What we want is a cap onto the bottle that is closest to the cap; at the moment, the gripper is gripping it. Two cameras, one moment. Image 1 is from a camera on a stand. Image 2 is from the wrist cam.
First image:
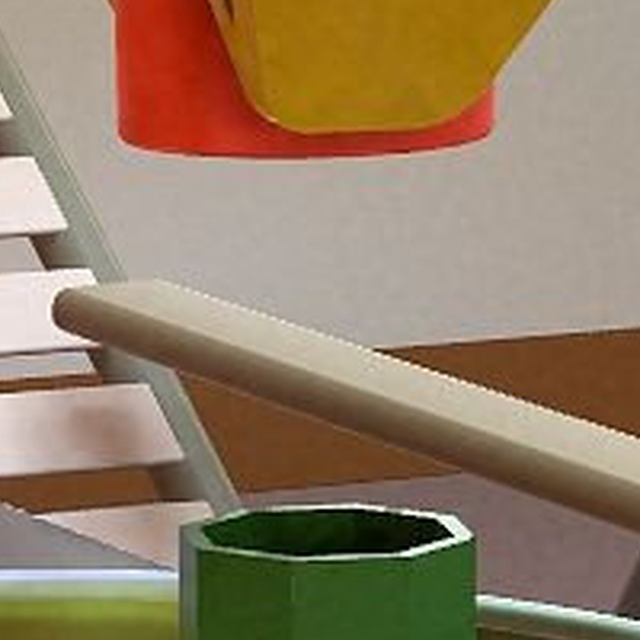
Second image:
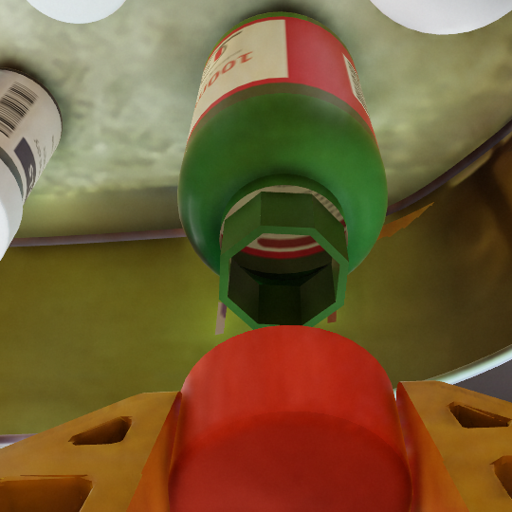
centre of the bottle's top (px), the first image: (326, 531)
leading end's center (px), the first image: (305, 135)
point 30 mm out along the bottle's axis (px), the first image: (326, 123)
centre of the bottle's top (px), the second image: (282, 281)
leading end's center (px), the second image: (286, 409)
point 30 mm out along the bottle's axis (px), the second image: (285, 423)
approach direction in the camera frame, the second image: [-0.02, -0.44, 0.90]
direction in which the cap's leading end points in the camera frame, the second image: [-0.02, -0.43, 0.90]
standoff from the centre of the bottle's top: 29.2 mm
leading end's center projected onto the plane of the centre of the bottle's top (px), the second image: (283, 273)
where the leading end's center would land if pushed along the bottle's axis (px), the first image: (306, 531)

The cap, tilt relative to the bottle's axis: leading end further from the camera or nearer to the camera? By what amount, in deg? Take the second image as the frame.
0.7° further

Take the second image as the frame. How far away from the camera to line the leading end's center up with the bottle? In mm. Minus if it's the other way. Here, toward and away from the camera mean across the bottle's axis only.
1.5
